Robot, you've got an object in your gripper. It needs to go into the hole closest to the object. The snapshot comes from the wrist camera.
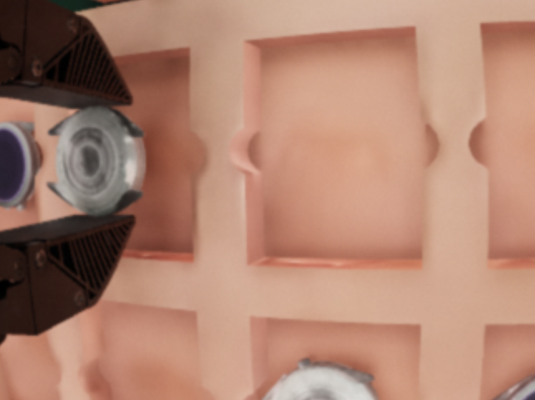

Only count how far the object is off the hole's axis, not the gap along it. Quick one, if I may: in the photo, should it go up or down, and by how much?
Up, 1.4 mm
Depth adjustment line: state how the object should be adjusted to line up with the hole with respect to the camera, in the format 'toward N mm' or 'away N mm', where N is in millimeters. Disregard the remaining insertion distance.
toward 8.0 mm
